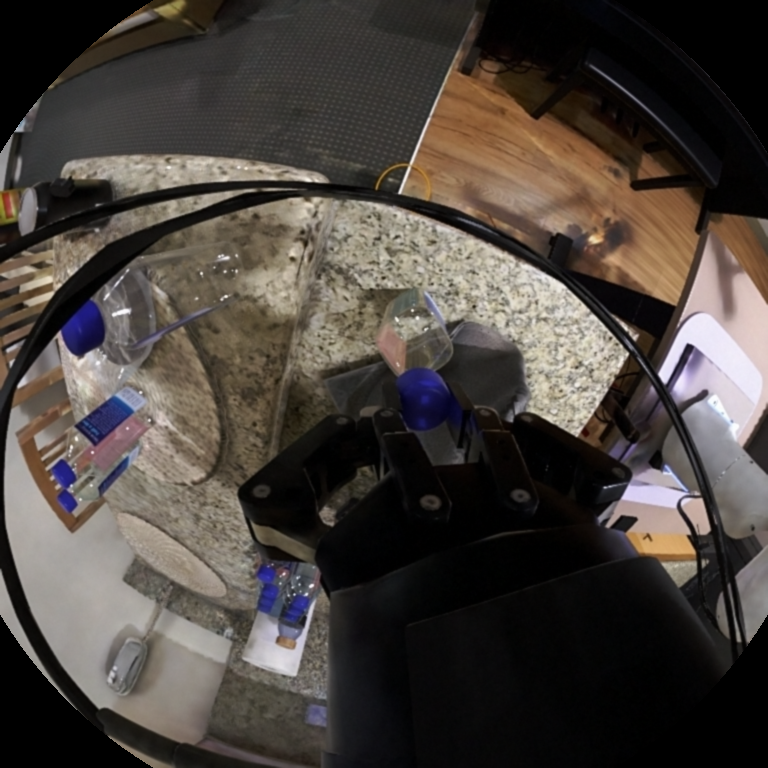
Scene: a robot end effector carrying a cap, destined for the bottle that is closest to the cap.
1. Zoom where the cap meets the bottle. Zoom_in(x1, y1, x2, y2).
zoom_in(360, 290, 490, 420)
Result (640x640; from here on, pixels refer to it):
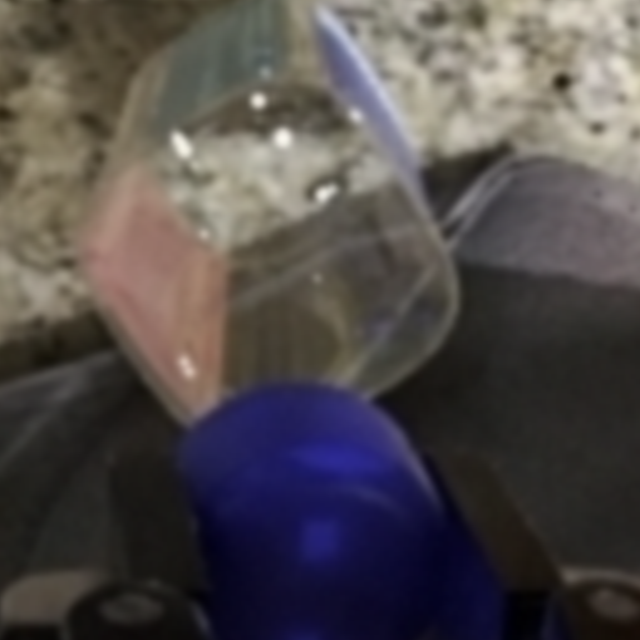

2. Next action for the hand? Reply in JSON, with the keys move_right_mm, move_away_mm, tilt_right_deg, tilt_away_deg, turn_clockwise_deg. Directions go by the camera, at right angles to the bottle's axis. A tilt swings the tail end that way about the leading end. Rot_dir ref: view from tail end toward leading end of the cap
{"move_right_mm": -2.9, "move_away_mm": 10.2, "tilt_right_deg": -9, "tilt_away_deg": 2, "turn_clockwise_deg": 0}

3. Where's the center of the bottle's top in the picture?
[267, 375]

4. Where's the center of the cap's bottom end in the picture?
[288, 506]

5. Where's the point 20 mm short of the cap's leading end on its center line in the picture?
[320, 590]

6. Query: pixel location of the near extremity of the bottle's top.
[267, 298]

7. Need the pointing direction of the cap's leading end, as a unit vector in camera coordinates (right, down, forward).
[-0.07, -0.42, 0.91]

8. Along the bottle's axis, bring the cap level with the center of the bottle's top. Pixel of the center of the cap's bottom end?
[286, 314]

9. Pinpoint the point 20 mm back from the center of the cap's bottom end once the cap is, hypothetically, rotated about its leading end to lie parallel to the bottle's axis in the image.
[289, 597]
